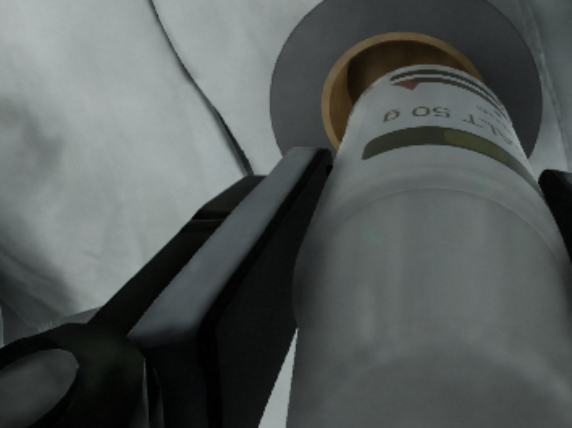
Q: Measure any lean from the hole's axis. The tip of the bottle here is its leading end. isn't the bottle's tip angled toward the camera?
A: no
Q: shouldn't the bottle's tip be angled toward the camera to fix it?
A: yes
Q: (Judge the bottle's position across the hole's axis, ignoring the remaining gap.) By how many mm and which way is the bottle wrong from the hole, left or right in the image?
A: 7.6 mm right
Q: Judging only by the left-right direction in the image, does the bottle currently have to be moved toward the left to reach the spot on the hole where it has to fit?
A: Yes
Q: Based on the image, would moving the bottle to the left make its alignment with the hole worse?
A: No
